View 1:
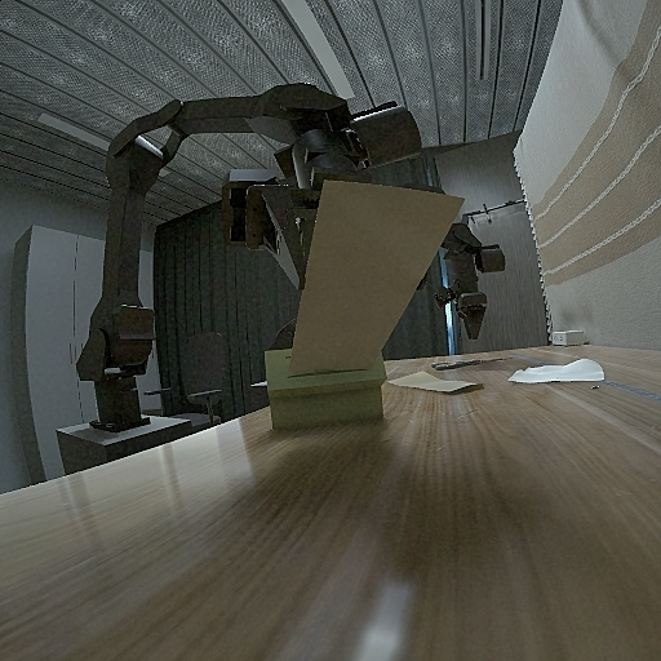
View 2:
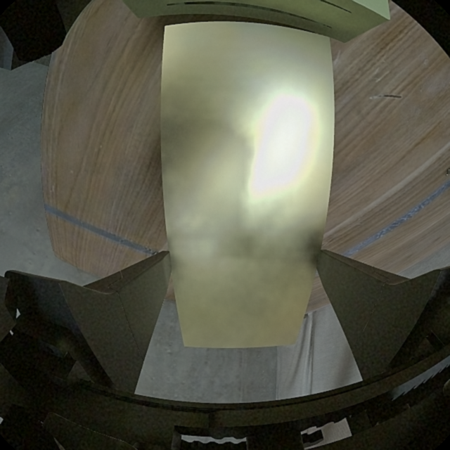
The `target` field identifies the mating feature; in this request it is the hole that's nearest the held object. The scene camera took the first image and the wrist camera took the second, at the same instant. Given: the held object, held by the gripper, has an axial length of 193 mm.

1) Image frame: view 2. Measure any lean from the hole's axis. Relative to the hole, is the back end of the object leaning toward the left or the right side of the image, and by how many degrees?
Toward the right side, 5.7 degrees
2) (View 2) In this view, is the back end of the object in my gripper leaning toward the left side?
No
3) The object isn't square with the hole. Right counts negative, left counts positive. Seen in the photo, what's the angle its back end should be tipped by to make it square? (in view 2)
5.7°
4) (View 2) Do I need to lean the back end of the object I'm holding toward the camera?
No.
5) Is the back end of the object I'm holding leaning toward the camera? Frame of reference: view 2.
Yes.
